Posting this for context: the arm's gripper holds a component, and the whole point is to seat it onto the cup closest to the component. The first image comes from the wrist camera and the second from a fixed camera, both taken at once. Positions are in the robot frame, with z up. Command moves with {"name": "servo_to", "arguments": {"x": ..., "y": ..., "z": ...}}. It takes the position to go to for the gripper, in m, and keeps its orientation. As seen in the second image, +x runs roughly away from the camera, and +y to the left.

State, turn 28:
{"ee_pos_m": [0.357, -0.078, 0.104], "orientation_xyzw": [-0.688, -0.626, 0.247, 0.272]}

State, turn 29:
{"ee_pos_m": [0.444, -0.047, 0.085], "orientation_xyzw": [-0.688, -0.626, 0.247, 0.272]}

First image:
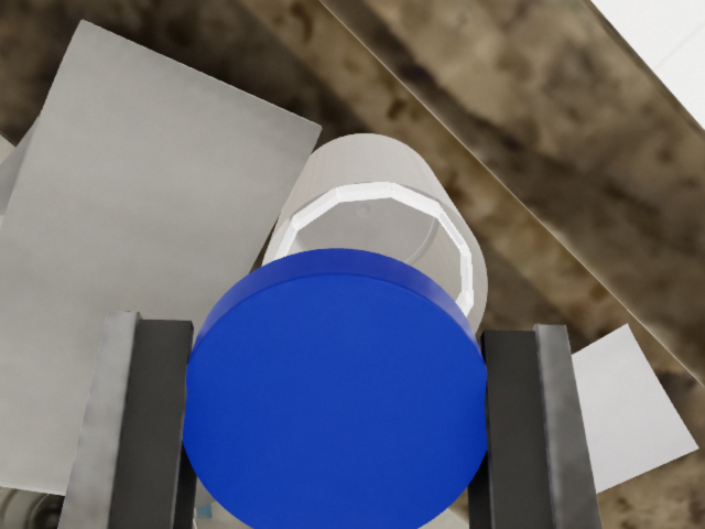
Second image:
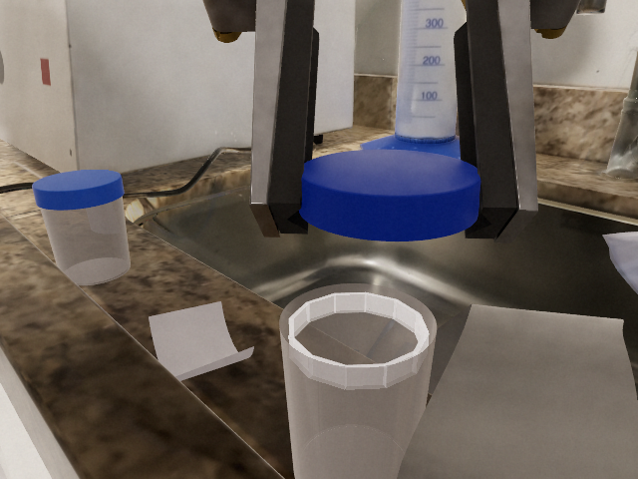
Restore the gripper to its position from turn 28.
{"name": "servo_to", "arguments": {"x": 0.357, "y": -0.078, "z": 0.104}}
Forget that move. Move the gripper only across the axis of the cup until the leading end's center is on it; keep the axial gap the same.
{"name": "servo_to", "arguments": {"x": 0.442, "y": -0.040, "z": 0.085}}
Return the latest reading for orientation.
[-0.688, -0.626, 0.247, 0.272]
